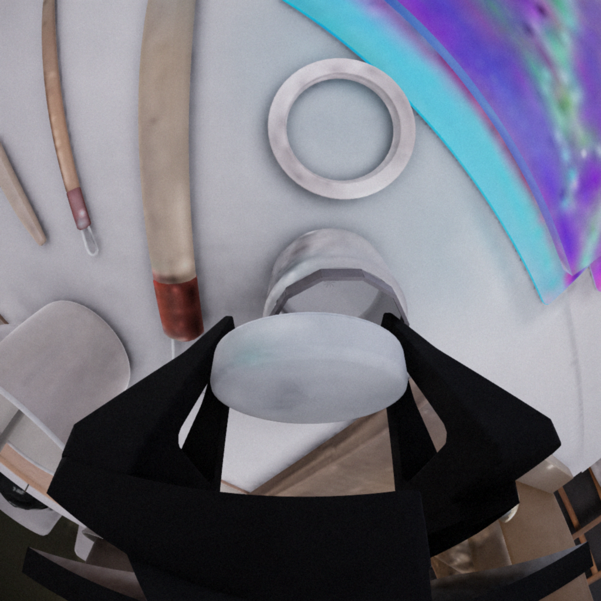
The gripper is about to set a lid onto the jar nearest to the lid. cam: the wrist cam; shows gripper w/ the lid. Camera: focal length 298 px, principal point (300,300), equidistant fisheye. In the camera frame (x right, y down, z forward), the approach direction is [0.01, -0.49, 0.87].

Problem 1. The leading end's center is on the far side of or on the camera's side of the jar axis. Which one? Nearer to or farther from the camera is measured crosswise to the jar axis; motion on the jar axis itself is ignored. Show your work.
Leading end at (309,368), jar at (339,341)
Gap along the axis ≈ 16.8 mm
Pushed straight on, it lands at (308,337)
Its miss has a component of 7.1 px towards the camera
Scale that way ≈ 2.16 px/mm
Offset = 7.1 / 2.16 = 3.3 mm
Final answer: camera's side
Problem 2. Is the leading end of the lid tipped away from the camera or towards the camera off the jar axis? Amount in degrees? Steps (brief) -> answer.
If it were straight, the lid would be seen about 42° from end-on
It's seen about 64° from end-on
Its tail end leans 64 - 42 = 22° away from the camera, so its leading end points towards the camera
Final answer: towards, 22 deg
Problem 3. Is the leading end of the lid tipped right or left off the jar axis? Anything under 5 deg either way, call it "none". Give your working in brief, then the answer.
Leading end at (309,368)
10 mm back along its center line: (309,397)
If it were straight, that would be at (309,390)
The difference has a component of 1.6 px left
At about 3.32 px/mm, that's 1.6 / 3.32 = 0.5 mm
Its tail end leans asin(0.5 / 10) = 3° that way, so its leading end points right
Final answer: none
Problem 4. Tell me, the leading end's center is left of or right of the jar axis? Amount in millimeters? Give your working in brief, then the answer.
Leading end at (309,368), jar at (339,341)
Gap along the axis ≈ 16.8 mm
Pushed straight on, it lands at (308,337)
Its miss has a component of 30.3 px left
Scale that way ≈ 2.7 px/mm
Offset = 30.3 / 2.7 = 11.2 mm
Final answer: left, 11.2 mm
